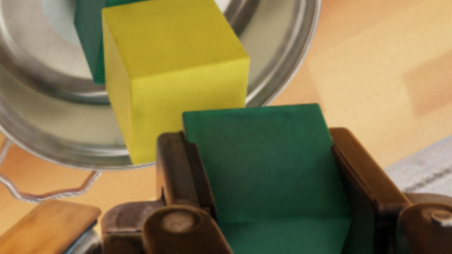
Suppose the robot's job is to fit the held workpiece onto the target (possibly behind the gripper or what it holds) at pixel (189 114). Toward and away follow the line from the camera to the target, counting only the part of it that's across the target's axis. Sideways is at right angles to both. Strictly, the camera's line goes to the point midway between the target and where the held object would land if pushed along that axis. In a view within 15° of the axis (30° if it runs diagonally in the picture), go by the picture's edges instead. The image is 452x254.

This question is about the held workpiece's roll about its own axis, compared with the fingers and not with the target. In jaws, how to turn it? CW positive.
+2°

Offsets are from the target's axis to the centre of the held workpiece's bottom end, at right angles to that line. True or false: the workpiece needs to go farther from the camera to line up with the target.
True

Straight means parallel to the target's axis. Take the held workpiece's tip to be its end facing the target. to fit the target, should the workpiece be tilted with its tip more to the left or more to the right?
left

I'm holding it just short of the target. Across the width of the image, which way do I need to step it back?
To the left.
